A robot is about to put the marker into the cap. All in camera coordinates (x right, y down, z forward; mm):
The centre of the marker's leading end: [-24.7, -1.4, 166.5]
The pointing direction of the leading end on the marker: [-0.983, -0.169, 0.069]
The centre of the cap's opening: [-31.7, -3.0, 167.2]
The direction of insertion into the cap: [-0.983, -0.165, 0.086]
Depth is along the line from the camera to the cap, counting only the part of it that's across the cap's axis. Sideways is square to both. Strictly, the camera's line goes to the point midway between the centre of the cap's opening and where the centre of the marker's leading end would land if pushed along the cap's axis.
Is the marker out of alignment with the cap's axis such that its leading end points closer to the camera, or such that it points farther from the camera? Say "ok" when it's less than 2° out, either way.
ok
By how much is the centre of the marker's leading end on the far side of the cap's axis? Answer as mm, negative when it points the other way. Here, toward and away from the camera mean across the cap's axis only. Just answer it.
-0.1
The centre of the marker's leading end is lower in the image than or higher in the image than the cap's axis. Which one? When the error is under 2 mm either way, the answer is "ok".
ok
